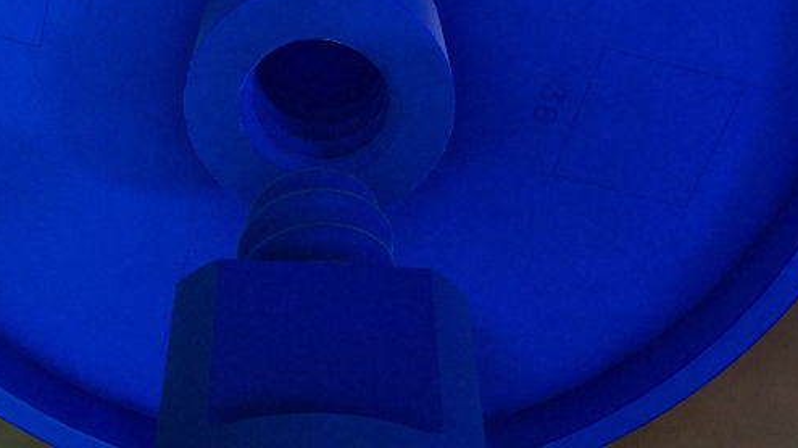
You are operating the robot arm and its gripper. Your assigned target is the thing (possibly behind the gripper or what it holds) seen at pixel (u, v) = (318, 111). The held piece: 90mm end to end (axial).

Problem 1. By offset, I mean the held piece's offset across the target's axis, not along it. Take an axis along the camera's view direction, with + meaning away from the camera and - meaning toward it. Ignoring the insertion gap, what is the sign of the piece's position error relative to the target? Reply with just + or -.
+
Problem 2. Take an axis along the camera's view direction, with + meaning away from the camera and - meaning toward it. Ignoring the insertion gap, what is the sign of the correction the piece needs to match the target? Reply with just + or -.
-
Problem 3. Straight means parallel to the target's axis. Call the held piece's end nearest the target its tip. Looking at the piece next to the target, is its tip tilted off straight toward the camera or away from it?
Its tip is tilted off toward the camera.
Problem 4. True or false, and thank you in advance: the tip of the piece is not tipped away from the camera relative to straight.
True
